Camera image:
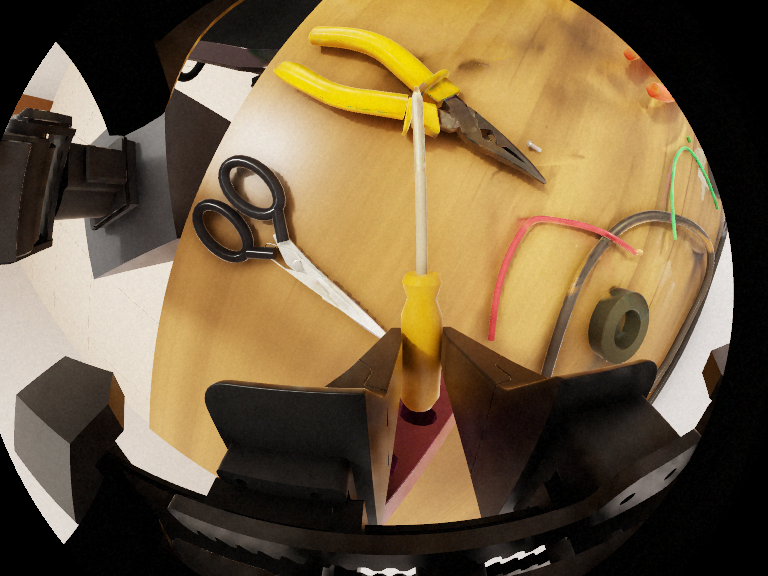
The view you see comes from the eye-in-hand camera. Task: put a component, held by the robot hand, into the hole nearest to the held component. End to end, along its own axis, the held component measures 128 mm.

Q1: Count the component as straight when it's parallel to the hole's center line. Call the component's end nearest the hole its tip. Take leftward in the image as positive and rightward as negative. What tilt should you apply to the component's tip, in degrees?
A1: 11°

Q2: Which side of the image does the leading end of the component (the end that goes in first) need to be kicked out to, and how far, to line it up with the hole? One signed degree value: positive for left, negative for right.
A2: 11°

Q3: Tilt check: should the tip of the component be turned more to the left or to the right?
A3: left

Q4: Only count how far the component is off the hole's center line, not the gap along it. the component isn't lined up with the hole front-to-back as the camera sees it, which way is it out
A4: forward, toward the camera

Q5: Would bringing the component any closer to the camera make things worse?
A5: Yes

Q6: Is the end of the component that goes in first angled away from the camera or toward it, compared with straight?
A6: away

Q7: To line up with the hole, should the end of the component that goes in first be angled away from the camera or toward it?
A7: toward

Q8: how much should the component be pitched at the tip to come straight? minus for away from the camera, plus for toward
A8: +5°
